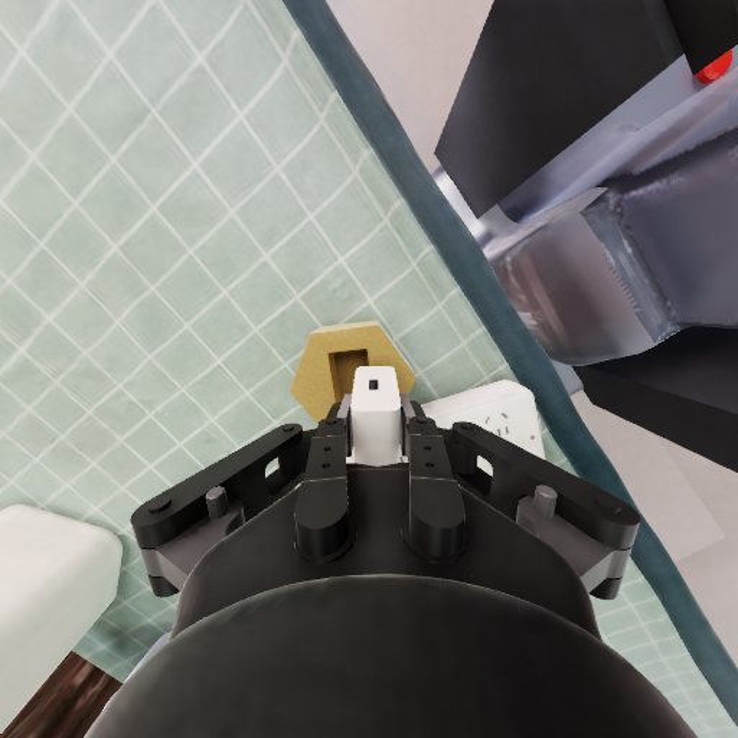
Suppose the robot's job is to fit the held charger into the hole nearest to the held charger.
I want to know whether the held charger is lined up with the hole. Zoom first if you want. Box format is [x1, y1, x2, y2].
[270, 280, 460, 470]
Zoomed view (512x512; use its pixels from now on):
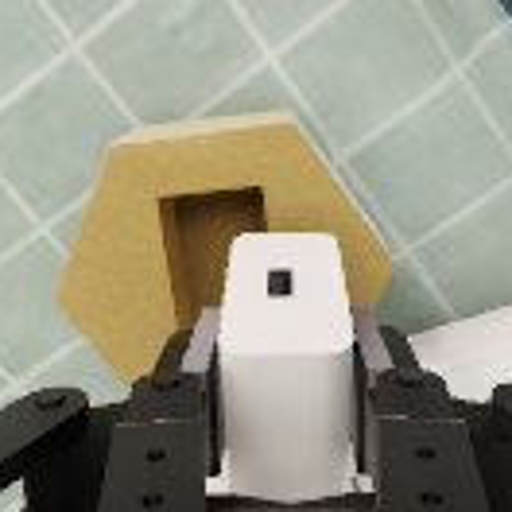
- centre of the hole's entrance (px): (221, 283)
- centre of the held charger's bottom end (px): (285, 315)
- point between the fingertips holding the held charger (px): (286, 356)
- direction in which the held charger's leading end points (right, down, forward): [0.02, -0.45, 0.89]
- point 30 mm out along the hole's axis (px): (209, 327)
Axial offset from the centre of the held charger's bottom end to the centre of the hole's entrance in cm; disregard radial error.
Hard to tell at this size: roughly 0.00 to 1.70 cm. A closer look would help.
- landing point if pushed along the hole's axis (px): (285, 306)
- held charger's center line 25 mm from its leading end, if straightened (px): (285, 356)
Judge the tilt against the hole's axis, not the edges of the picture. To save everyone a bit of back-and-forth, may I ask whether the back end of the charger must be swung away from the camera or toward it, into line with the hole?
Toward
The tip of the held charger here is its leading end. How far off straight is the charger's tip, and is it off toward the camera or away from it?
11°, toward the camera
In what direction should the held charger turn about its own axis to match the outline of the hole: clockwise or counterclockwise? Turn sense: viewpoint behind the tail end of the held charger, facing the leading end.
counterclockwise
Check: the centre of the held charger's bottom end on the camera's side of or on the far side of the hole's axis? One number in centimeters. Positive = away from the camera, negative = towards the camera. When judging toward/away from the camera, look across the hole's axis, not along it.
0.42
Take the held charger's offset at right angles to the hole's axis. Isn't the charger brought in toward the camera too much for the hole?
No
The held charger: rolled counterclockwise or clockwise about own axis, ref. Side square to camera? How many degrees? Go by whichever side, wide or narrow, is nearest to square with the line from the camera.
0 deg
